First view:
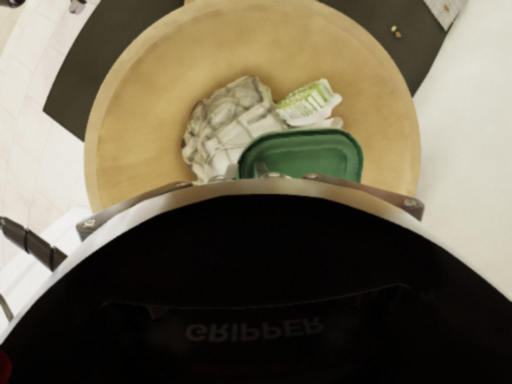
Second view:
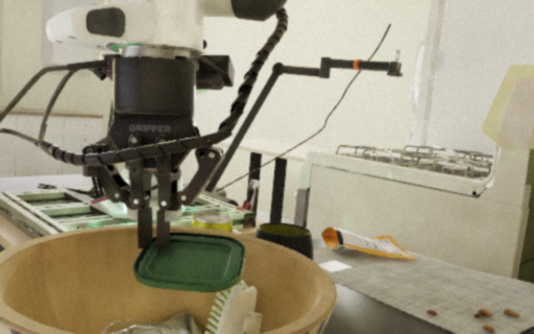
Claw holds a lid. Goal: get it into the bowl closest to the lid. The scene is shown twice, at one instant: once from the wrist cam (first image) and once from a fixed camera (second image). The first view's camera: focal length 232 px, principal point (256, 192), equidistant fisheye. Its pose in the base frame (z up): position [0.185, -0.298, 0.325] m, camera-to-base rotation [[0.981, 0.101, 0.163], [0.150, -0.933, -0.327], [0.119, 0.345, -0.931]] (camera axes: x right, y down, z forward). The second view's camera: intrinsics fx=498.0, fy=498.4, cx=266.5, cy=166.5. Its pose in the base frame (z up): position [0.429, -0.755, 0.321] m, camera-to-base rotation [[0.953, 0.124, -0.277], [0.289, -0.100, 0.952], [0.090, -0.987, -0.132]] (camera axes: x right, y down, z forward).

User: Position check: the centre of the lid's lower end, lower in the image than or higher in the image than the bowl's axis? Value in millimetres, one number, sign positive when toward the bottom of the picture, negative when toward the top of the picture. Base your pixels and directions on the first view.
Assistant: 1

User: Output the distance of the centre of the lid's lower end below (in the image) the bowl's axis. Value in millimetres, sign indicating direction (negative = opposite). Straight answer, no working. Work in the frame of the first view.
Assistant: 1

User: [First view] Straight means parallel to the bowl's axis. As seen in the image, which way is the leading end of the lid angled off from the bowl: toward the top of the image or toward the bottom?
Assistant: top

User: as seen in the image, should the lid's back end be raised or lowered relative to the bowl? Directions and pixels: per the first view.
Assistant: it should be raised.

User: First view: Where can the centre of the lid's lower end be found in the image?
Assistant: (301, 189)

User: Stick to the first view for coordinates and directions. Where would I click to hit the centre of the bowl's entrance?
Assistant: (273, 185)

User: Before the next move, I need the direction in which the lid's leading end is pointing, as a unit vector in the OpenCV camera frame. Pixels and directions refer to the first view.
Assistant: [-0.12, -0.51, 0.85]

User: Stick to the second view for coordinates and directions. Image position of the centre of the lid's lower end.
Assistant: (192, 262)

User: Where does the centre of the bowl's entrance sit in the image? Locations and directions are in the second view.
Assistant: (171, 269)

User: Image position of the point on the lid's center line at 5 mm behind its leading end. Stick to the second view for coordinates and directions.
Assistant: (192, 257)

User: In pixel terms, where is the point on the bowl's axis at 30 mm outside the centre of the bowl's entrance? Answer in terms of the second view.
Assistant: (173, 237)

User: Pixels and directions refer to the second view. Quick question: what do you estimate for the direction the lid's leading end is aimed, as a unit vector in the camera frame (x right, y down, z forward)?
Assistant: [-0.06, 0.95, 0.31]

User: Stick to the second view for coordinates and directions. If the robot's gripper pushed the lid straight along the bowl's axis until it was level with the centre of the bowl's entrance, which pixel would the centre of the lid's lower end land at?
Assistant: (191, 272)

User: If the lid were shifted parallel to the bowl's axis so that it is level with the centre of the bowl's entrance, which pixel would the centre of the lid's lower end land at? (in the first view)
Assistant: (297, 185)

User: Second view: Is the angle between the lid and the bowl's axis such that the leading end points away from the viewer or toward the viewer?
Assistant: away

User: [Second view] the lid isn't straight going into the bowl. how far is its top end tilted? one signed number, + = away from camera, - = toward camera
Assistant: -10°
